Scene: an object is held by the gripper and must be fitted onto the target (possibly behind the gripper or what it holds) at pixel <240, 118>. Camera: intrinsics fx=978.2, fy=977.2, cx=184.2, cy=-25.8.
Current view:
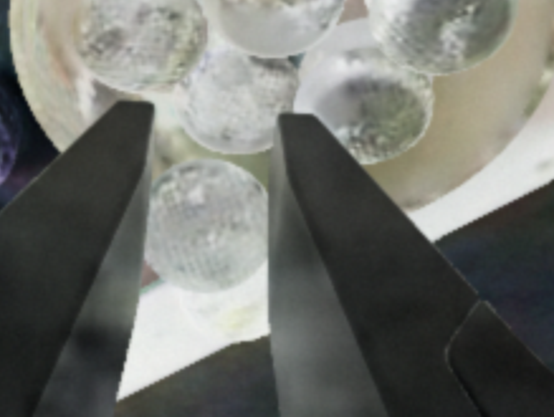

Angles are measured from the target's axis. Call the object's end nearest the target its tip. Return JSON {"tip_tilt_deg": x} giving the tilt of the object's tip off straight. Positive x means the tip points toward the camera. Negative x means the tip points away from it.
{"tip_tilt_deg": -22}
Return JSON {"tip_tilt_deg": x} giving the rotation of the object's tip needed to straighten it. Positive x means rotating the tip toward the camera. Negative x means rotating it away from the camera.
{"tip_tilt_deg": 22}
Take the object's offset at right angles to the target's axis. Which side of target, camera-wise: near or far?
Far.
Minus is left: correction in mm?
4.4 mm
